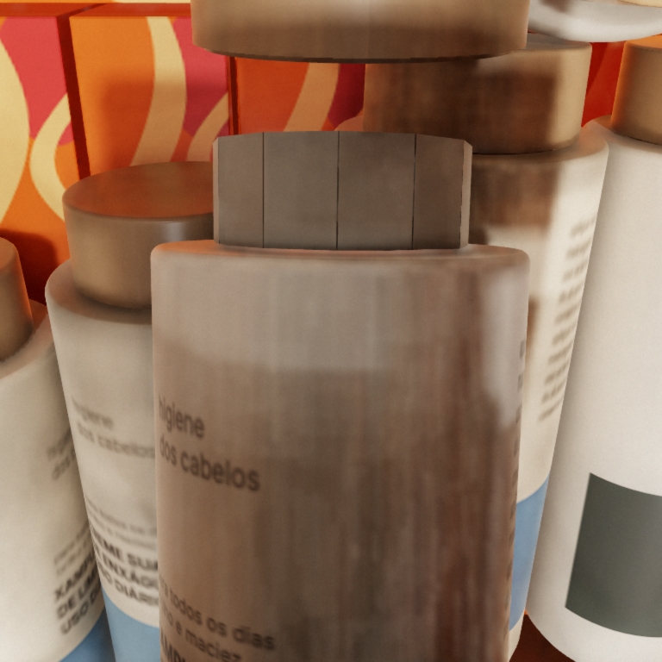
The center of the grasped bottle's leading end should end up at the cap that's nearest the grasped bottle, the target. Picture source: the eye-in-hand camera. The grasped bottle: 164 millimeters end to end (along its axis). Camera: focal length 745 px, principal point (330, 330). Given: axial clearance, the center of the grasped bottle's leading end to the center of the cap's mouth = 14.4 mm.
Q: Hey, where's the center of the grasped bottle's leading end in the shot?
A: (341, 143)
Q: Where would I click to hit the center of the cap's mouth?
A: (358, 46)
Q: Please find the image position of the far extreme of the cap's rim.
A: (357, 34)
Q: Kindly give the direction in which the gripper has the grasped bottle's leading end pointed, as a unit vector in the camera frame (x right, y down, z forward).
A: [0.02, -0.99, -0.16]
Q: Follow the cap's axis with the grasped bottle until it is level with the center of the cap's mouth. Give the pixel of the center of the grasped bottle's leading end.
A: (342, 43)
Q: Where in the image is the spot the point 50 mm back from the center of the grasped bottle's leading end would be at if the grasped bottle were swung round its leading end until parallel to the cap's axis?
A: (339, 419)
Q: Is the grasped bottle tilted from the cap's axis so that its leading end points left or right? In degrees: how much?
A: 0°
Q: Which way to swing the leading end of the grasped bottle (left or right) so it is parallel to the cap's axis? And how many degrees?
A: 0°
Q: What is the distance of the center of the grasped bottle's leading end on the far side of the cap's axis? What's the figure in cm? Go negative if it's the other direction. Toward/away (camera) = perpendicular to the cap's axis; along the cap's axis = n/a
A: 0.43
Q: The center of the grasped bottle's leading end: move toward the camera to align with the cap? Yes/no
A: Yes
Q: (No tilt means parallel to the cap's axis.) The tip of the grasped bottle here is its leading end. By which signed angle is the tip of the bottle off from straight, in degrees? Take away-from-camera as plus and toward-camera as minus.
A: +16°
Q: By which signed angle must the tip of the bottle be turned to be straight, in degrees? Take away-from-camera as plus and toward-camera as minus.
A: -16°
